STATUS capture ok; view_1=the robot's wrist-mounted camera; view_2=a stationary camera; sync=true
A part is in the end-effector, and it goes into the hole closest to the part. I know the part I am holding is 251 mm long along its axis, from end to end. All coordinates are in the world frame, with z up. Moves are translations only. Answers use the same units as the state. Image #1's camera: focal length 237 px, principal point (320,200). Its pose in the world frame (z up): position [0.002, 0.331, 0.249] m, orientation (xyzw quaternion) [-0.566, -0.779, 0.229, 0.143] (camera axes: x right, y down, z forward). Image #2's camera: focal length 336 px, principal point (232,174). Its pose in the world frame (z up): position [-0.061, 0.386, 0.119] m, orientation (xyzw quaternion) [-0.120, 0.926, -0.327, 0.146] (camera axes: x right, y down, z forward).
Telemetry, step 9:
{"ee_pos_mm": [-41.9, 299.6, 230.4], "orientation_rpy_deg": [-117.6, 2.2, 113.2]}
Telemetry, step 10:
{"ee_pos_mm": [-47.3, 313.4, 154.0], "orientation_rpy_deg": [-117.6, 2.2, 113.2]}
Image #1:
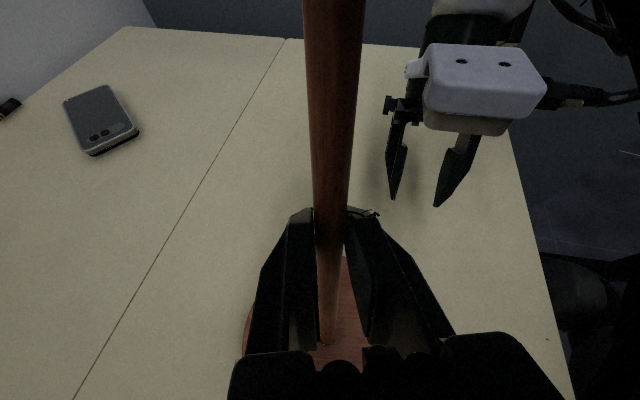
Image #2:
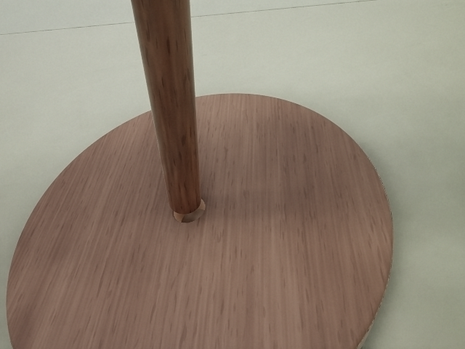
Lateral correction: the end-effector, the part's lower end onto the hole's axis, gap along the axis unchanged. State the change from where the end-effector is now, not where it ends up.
[0.4, -0.6, 0.0]

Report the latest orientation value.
[-117.6, 2.2, 113.2]
